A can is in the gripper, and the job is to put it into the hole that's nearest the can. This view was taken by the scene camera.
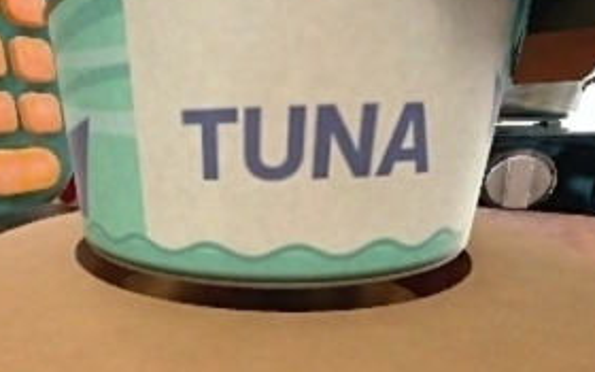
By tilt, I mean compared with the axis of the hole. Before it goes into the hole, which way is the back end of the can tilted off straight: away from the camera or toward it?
The back end is tilted 2° toward the camera.
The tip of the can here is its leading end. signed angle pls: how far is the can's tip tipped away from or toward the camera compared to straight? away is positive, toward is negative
+2°
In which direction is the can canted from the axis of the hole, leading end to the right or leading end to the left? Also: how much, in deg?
2° right
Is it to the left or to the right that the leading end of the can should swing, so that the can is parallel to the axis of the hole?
left
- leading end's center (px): (264, 222)
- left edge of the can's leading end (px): (103, 223)
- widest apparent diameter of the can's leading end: 377 px
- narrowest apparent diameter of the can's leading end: 103 px
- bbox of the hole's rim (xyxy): [74, 204, 470, 311]
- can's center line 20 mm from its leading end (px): (266, 108)
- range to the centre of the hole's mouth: 7.2 cm
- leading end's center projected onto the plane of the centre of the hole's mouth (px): (264, 234)
